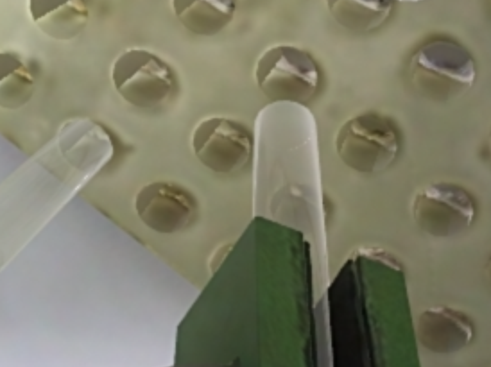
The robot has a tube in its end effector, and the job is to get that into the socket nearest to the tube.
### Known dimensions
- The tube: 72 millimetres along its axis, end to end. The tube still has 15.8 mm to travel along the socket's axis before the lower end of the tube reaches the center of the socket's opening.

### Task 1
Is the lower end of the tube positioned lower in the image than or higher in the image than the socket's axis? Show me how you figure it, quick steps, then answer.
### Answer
Leading end at (284, 126), socket at (286, 76)
Gap along the axis ≈ 15.8 mm
Pushed straight in, it lands at (302, 96)
Its miss has a component of 19.5 px down in the image
Scale that way ≈ 4.79 px/mm
Offset = 19.5 / 4.79 = 4.1 mm
Answer: lower
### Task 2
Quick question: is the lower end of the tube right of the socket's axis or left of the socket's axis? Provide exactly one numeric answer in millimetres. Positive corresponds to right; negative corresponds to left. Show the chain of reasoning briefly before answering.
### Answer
Leading end at (284, 126), socket at (286, 76)
Gap along the axis ≈ 15.8 mm
Pushed straight in, it lands at (302, 96)
Its miss has a component of 15.8 px right
Scale that way ≈ 4.93 px/mm
Offset = 15.8 / 4.93 = 3.2 mm
Answer: 3.2
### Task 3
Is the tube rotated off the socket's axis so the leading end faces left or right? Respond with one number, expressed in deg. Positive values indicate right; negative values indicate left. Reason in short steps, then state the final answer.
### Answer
Leading end at (284, 126)
30 mm back along its center line: (288, 225)
If it were straight, that would be at (242, 197)
The difference has a component of 43.4 px right
At about 6.23 px/mm, that's 43.4 / 6.23 = 7.0 mm
Its rear end leans asin(7.0 / 30) = 13° that way, so its leading end points left
Answer: -13
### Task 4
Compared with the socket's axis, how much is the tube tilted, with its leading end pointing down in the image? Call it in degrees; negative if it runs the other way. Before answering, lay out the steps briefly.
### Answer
Leading end at (284, 126)
30 mm back along its center line: (288, 225)
If it were straight, that would be at (242, 197)
The difference has a component of 28.1 px down in the image
At about 5.66 px/mm, that's 28.1 / 5.66 = 5.0 mm
Its rear end leans asin(5.0 / 30) = 10° that way, so its leading end points up in the image
Answer: -10
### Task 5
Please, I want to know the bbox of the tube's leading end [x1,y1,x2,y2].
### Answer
[254, 99, 315, 151]
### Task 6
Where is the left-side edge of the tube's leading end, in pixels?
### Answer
(254, 127)
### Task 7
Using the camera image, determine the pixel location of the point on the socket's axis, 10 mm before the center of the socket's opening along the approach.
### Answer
(274, 93)
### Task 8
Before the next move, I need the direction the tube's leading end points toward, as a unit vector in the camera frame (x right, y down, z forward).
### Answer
[-0.06, -0.60, 0.80]
